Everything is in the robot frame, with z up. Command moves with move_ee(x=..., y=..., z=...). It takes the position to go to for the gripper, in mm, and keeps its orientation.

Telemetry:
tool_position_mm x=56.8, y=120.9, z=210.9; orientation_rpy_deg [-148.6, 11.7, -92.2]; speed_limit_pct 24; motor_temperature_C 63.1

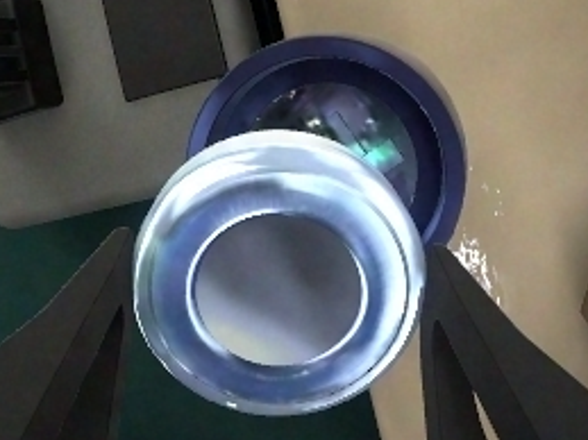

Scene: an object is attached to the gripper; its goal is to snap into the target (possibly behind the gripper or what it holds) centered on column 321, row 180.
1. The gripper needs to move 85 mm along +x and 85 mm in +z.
move_ee(x=141.8, y=120.9, z=295.9)

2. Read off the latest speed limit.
24%
